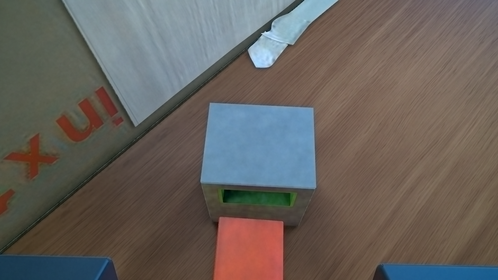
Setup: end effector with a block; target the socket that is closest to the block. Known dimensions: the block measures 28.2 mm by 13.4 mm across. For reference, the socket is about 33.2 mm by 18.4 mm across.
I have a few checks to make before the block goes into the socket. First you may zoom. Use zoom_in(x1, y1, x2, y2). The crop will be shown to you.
zoom_in(150, 120, 310, 280)
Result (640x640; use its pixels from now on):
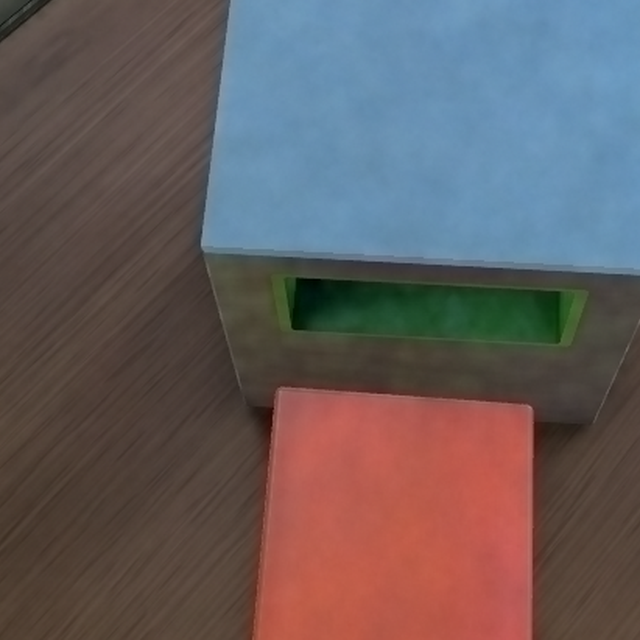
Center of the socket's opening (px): [427, 312]
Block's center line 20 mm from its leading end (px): [391, 597]
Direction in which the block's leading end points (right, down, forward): [0.05, -0.87, 0.49]
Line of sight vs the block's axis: 73.2 degrees
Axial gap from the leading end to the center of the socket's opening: 13.1 mm
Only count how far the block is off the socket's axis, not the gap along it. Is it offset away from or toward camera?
Toward
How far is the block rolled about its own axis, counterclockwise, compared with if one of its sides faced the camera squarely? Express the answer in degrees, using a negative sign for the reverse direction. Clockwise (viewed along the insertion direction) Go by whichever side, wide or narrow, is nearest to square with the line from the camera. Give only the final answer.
-3.6
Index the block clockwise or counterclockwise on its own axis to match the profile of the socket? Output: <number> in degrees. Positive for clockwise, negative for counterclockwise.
-3.7
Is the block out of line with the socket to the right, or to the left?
left
